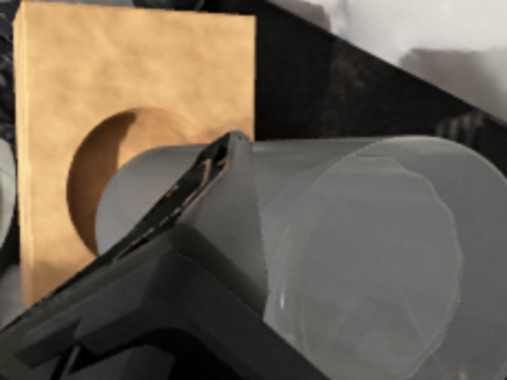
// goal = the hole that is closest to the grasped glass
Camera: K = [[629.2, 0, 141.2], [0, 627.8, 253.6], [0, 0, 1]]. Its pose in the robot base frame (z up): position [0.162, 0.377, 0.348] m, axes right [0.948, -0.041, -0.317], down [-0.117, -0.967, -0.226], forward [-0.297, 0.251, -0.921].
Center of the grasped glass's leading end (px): [173, 226]
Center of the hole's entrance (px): [149, 192]
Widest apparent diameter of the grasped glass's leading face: 161 px
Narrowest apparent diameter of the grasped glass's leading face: 151 px
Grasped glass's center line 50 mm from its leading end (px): [223, 240]
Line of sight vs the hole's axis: 17 degrees
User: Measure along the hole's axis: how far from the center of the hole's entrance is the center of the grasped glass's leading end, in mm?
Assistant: Hard to tell from this far: about 2 to 30 mm. A closer look would settle it.
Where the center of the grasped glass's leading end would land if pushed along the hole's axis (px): [160, 223]
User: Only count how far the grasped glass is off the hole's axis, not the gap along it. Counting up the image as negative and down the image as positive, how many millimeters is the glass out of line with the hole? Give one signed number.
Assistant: +13 mm
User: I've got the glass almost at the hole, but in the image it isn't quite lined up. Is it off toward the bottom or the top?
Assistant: bottom
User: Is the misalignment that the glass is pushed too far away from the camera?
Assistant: Yes
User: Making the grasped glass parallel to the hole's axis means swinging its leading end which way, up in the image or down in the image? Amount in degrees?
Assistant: Down, 1 degree
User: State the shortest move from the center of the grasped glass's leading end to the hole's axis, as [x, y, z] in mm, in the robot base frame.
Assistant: [-2.1, 12.3, 7.4]
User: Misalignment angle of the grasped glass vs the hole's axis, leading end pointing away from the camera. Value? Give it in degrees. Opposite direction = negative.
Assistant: 0
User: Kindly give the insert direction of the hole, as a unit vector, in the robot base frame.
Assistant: [-0.54, 0.36, -0.76]
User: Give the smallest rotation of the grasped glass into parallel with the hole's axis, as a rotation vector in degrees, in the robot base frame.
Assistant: [-1, 0, 1]
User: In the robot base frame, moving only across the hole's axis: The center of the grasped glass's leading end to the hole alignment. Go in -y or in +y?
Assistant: +y
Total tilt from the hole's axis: 1 degree
